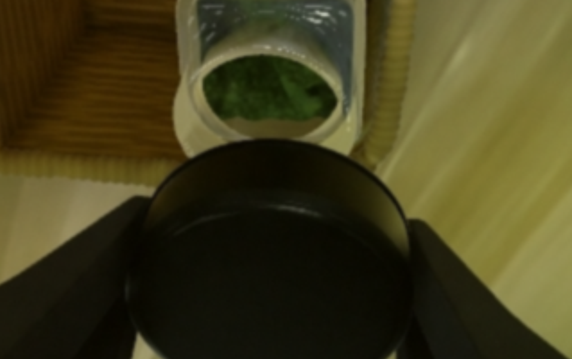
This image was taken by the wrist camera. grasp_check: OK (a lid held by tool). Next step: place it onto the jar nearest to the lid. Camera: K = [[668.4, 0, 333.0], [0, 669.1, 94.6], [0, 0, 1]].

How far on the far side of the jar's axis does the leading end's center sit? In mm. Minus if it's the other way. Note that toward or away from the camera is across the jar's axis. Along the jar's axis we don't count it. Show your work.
Leading end at x=276, y=247, jar at x=264, y=125
Gap along the axis ≈ 32.5 mm
Pushed straight on, it lands at x=289, y=135
Its miss has a component of 5.8 px away from the camera
Scale that way ≈ 4.07 px/mm
Offset = 5.8 / 4.07 = 1.4 mm
Final answer: 1.4
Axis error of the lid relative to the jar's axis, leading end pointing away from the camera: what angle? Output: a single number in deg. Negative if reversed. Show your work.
Leading end at x=276, y=247
10 mm back along its center line: x=271, y=294
If it were straight, that would be at x=271, y=294
The difference has a component of 0.1 px towards the camera
At about 4.7 px/mm, that's 0.1 / 4.7 = 0.0 mm
Its rear end leans asin(0.0 / 10) = 0° that way
Final answer: 0
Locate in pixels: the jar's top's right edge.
x=355, y=138
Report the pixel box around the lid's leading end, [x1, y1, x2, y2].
[143, 136, 410, 337]
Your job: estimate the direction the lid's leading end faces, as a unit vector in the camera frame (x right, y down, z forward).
[0.01, -0.51, 0.86]
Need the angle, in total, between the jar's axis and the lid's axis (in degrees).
0°
